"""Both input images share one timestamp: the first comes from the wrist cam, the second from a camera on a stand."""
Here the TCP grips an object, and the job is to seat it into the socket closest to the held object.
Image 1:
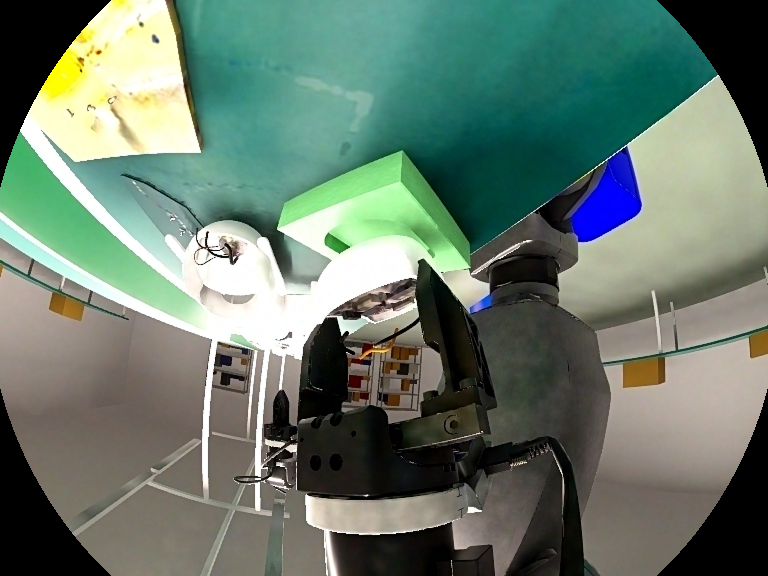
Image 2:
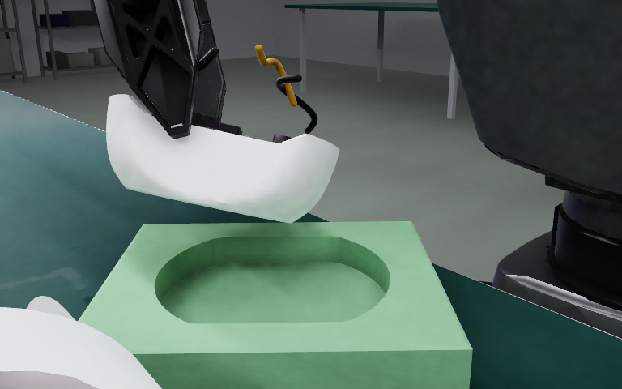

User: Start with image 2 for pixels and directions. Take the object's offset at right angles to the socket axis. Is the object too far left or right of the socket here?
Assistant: left
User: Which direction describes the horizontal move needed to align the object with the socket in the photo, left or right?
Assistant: Right
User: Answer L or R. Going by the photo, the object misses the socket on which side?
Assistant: L
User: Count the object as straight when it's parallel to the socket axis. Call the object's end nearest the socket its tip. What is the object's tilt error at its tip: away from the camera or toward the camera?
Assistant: The tip is off by 19° toward the camera.
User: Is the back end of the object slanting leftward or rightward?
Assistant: It slants rightward.
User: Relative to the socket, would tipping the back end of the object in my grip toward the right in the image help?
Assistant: No
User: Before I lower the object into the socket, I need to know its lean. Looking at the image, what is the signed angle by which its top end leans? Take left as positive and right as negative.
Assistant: -15°
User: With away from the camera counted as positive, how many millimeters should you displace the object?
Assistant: -13 mm
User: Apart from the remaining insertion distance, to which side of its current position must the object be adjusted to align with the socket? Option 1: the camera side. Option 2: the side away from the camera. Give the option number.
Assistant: 1
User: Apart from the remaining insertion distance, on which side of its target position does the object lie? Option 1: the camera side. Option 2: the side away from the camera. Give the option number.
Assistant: 2
